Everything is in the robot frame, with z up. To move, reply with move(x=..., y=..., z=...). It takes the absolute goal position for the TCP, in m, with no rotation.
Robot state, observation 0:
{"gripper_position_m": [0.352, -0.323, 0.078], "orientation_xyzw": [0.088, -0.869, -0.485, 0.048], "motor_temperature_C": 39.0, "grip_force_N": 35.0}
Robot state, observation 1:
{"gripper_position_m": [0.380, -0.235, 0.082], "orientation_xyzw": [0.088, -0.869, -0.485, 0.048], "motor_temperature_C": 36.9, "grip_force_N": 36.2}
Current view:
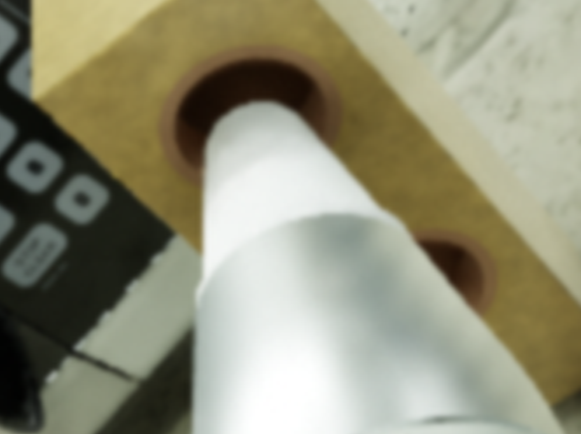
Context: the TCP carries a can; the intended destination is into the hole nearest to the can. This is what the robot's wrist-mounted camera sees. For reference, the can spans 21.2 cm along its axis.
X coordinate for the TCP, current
0.380

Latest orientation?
[0.088, -0.869, -0.485, 0.048]
